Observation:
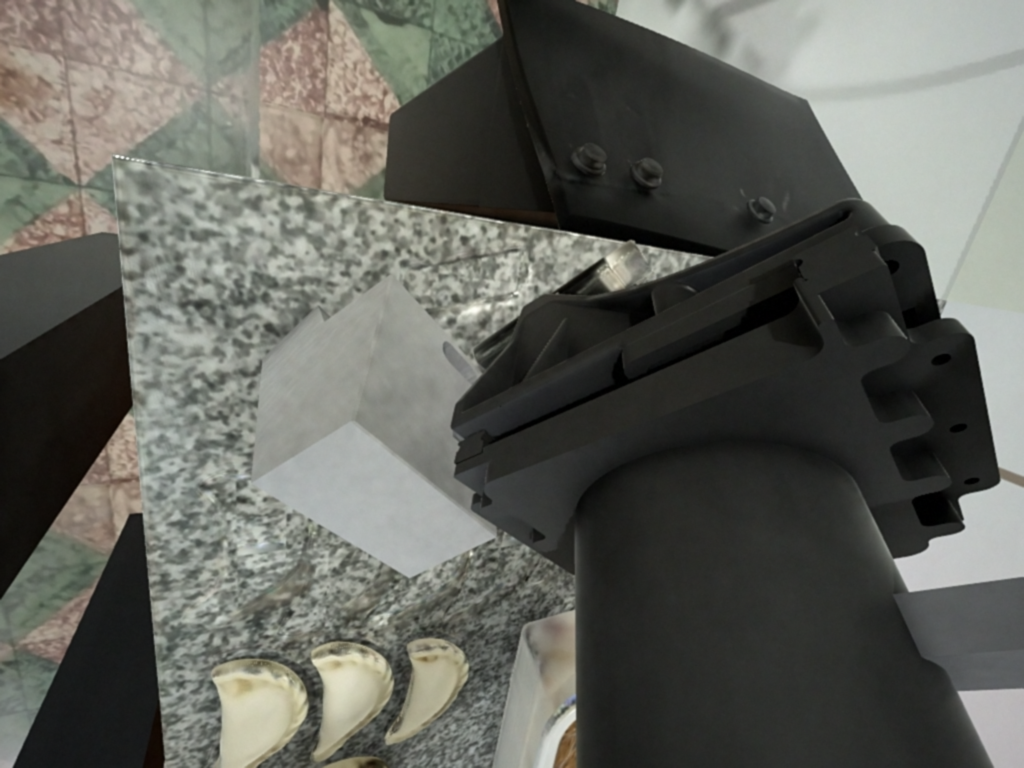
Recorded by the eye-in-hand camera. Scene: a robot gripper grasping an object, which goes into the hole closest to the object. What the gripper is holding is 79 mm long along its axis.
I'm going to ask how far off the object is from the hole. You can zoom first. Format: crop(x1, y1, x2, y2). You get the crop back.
crop(370, 230, 670, 530)
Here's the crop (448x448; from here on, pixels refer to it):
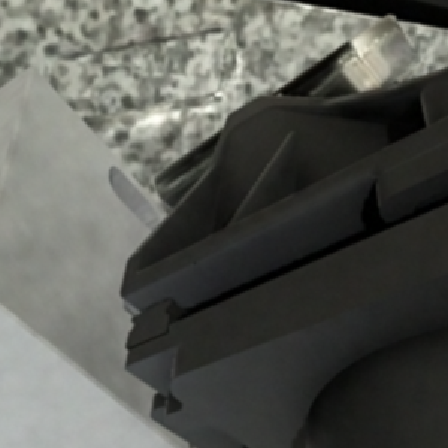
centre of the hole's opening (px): (136, 201)
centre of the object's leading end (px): (178, 205)
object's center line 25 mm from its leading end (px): (245, 160)
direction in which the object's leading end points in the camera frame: [-0.78, 0.49, 0.38]
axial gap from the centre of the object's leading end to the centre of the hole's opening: 13 mm
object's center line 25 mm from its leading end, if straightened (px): (249, 162)
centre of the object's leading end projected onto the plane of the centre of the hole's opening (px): (143, 226)
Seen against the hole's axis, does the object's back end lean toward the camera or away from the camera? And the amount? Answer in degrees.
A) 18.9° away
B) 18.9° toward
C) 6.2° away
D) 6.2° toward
D
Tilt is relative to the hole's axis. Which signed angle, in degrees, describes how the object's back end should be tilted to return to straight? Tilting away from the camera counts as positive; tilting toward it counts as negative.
+6.2°
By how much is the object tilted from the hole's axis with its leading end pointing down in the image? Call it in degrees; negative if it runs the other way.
2.6
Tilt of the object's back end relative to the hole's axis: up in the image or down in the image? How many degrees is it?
up, 2.6°
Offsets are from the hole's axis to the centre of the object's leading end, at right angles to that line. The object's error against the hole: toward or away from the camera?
Toward
